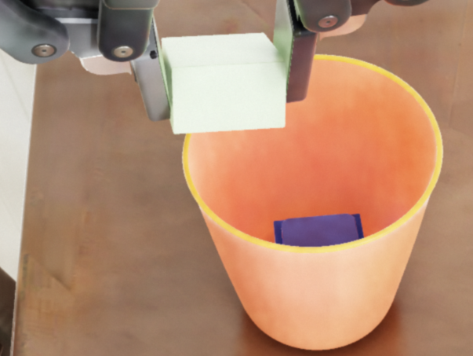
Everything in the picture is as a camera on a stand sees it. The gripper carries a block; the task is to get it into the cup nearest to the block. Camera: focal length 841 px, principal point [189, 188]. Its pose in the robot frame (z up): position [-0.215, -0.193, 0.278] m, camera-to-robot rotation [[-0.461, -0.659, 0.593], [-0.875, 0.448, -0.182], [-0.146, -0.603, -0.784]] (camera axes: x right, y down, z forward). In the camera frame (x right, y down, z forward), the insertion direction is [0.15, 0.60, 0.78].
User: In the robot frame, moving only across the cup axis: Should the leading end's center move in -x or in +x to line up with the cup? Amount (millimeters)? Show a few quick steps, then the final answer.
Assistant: Move right ≈ 24.8 mm, along [-0.44, -0.90, 0.00]
Move away from the camera ≈ -5.8 mm, along [0.90, -0.44, 0.00]
x: 24.8 × -0.44 + -5.8 × 0.9 = -16.1 mm
Answer: -x, 16.1 mm

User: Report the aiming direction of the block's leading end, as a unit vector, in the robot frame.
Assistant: [-0.36, 0.31, -0.88]

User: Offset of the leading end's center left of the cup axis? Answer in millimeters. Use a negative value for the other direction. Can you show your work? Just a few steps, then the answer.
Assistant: Leading end at [221, 112], cup at [309, 144]
Gap along the axis ≈ 12.4 mm
Pushed straight in, it lands at [225, 139]
Its miss has a component of 82.3 px left
Scale that way ≈ 3.31 px/mm
Offset = 82.3 / 3.31 = 24.9 mm
Answer: 24.9

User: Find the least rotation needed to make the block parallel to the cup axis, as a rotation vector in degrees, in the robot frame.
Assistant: [-19, -21, 0]

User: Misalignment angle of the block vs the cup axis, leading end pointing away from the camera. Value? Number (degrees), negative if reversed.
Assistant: -28

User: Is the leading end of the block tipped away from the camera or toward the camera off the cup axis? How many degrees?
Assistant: toward, 28°

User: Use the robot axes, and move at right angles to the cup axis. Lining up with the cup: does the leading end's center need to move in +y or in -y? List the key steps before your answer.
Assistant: Move right ≈ 24.8 mm, along [-0.44, -0.90, 0.00]
Move away from the camera ≈ -5.8 mm, along [0.90, -0.44, 0.00]
y: 24.8 × -0.9 + -5.8 × -0.44 = -19.8 mm
Answer: -y

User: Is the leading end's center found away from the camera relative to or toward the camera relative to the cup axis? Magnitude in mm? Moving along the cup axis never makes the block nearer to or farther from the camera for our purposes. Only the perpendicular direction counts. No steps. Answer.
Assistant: away, 5.8 mm

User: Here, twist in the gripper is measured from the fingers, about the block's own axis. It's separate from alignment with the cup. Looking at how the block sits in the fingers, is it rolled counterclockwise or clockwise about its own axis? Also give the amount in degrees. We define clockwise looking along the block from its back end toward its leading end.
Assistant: counterclockwise, 4°

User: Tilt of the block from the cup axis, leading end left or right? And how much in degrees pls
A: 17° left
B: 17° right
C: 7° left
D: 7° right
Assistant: C

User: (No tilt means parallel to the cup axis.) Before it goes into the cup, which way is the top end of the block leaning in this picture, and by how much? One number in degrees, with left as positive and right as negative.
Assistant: -7°

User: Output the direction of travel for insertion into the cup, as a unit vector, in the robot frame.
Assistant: [0.00, 0.00, -1.00]

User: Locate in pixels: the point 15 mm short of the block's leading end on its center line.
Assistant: [221, 62]

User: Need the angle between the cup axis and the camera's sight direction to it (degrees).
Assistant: 40°

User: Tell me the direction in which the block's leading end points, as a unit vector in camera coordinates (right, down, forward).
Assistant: [0.02, 0.91, 0.42]

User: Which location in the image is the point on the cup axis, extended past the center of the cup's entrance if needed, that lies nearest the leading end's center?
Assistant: [307, 116]

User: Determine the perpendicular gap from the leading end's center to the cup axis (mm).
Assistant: 25.5 mm

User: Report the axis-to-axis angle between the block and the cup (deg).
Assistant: 28°
